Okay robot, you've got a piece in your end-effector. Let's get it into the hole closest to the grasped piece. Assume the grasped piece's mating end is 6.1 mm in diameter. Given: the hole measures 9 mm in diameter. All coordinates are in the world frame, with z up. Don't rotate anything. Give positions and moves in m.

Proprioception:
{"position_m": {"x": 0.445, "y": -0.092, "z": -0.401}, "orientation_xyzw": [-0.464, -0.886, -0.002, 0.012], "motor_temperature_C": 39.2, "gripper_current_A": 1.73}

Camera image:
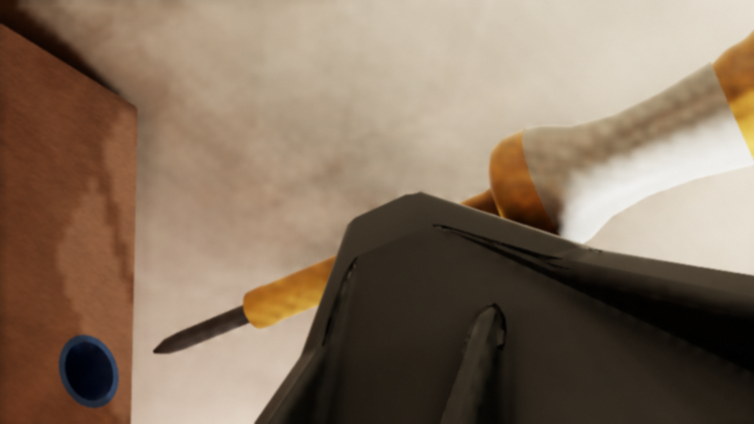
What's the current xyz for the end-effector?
{"x": 0.445, "y": -0.092, "z": -0.401}
